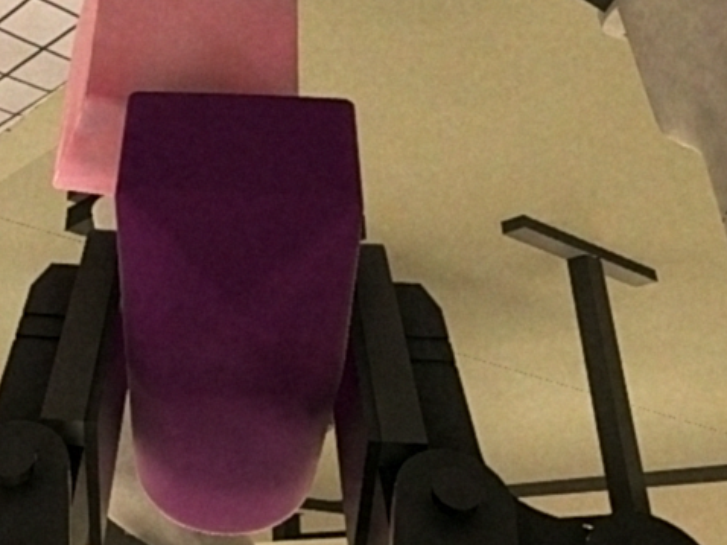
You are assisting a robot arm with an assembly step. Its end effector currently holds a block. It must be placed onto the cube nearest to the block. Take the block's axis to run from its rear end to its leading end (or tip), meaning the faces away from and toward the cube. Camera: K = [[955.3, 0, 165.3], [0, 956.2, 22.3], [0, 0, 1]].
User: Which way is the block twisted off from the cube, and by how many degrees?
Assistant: Counterclockwise, 15.3°

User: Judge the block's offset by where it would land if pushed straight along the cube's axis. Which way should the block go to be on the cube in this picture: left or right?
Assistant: left

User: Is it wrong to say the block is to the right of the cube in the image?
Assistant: No

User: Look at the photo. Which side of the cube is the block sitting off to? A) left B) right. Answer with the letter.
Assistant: B

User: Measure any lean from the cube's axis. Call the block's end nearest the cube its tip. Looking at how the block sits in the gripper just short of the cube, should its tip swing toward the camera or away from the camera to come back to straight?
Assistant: Its tip should swing 12.6° toward the camera.
